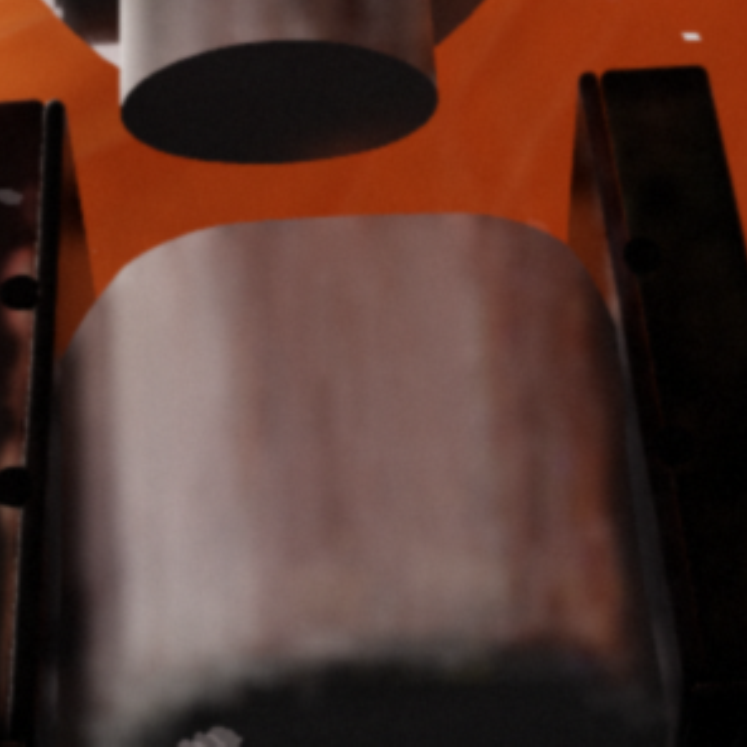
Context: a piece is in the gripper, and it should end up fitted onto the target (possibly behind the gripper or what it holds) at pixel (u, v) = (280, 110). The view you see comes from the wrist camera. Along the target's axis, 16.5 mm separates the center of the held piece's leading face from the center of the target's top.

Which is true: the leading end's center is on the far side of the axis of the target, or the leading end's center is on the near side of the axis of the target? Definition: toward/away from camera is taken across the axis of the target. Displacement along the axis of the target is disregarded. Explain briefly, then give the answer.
Leading end at [338, 408], target at [280, 110]
Gap along the axis ≈ 16.5 mm
Pushed straight on, it lands at [324, 125]
Its miss has a component of 18.2 px to the far side
Scale that way ≈ 6.75 px/mm
Offset = 18.2 / 6.75 = 2.7 mm
Answer: Far side

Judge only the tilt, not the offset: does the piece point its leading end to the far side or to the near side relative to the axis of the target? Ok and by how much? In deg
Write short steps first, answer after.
If it were straight, the piece would be seen about 74° from end-on
It's seen about 67° from end-on
Its rear end leans 74 - 67 = 7° to the near side, so its leading end points to the far side
Answer: Far side, 7 degrees
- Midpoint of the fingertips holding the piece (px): [325, 185]
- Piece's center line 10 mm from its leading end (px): [349, 592]
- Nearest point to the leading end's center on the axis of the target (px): [291, 396]
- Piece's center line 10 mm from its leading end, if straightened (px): [347, 599]
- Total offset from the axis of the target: 3.7 mm
